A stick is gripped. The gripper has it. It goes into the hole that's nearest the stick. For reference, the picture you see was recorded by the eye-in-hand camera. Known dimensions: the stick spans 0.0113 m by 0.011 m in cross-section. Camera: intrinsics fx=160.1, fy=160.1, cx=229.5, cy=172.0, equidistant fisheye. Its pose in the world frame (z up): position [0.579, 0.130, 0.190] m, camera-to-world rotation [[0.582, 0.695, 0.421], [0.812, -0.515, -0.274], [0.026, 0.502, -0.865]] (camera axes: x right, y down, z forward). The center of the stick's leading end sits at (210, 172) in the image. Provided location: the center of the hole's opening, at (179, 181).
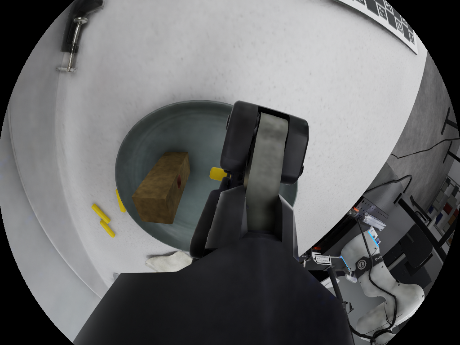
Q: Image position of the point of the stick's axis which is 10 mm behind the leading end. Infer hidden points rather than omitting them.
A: (220, 174)
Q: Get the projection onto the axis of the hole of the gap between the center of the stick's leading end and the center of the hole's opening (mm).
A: 33
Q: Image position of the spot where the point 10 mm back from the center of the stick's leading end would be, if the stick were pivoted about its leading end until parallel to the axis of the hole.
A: (220, 172)
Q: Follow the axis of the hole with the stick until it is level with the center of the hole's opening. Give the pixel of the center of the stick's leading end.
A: (178, 172)
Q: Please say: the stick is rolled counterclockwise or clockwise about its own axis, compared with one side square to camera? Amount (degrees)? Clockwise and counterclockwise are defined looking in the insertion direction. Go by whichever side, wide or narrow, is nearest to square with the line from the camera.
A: Can't tell exactly from this view: somewhere between 3.0 degrees counterclockwise and 44.0 degrees counterclockwise. I'd look again from closer, or from another side.
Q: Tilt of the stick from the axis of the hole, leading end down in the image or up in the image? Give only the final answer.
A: up
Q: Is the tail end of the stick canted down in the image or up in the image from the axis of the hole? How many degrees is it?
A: 12.6 degrees down
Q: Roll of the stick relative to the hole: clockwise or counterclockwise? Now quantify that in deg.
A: Hard to tell from this view: somewhere between 48.0 degrees clockwise and 7.0 degrees clockwise. A closer look or another angle would help.
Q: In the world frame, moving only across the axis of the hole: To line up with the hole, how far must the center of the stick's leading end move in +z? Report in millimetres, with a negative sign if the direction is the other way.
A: 2
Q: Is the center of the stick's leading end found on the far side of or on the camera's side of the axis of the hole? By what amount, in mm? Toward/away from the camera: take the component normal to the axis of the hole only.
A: Hard to tell from this view: somewhere between 15 mm to the camera's side and 1 mm to the far side. A closer look or another angle would help.
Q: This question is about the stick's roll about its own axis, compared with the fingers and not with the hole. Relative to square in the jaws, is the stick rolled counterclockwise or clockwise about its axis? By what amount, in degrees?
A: Unclear from this view: somewhere between 19.0 degrees clockwise and 21.0 degrees counterclockwise. I'd look again from closer, or from another side.
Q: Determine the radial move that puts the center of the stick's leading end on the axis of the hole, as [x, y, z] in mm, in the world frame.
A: [8.1, -6.0, 1.9]
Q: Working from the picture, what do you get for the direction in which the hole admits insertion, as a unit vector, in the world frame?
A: [-0.60, -0.80, 0.00]
